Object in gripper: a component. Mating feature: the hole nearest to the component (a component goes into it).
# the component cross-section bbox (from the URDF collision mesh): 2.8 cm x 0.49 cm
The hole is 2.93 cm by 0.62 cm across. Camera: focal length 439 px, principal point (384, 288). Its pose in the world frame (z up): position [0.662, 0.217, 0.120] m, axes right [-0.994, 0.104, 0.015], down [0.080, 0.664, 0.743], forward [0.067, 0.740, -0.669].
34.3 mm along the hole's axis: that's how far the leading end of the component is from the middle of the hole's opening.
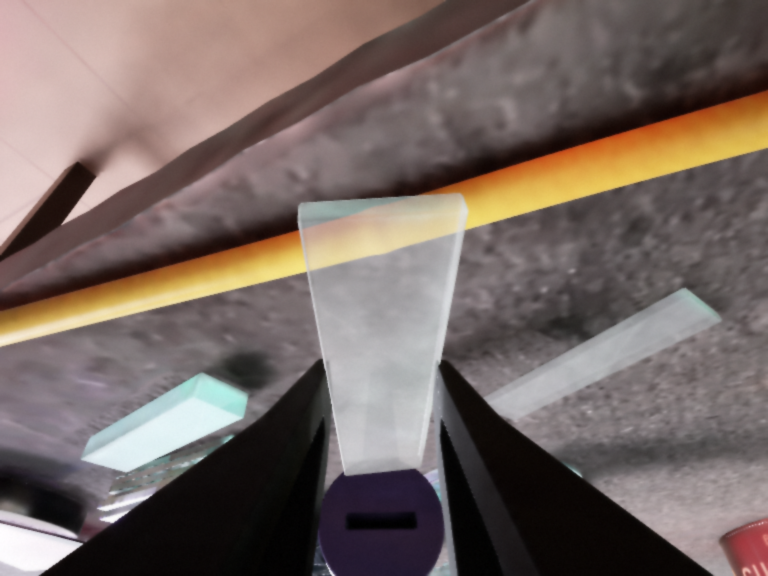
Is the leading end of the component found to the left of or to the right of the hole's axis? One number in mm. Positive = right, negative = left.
0.2
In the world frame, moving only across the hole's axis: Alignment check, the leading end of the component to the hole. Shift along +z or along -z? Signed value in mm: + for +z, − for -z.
9.8
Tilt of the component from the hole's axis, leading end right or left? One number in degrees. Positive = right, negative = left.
0.3
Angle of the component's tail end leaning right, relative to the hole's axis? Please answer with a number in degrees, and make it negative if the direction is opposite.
-0.3
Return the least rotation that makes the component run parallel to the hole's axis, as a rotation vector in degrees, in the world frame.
[0, 0, 0]
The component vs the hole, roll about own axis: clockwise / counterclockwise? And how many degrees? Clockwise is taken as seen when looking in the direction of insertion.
5.1° counterclockwise
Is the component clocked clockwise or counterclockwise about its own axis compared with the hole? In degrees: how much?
5.1° counterclockwise
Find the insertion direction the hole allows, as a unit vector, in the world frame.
[0.11, 0.99, 0.00]
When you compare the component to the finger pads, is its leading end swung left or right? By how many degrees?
0.0°
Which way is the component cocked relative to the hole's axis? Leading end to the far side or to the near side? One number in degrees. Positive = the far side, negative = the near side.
0.4
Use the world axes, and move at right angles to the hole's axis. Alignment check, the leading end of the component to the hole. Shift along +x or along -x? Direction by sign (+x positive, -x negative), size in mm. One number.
0.5
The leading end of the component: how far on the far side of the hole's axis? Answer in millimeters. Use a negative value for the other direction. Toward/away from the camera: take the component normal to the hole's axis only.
9.8
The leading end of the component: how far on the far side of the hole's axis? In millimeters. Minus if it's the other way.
9.8
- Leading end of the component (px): (382, 465)
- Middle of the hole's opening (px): (381, 520)
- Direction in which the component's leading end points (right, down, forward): [0.00, 0.66, 0.75]
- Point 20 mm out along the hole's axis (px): (381, 505)
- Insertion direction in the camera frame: [-0.01, 0.67, 0.74]
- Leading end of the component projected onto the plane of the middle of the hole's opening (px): (382, 495)
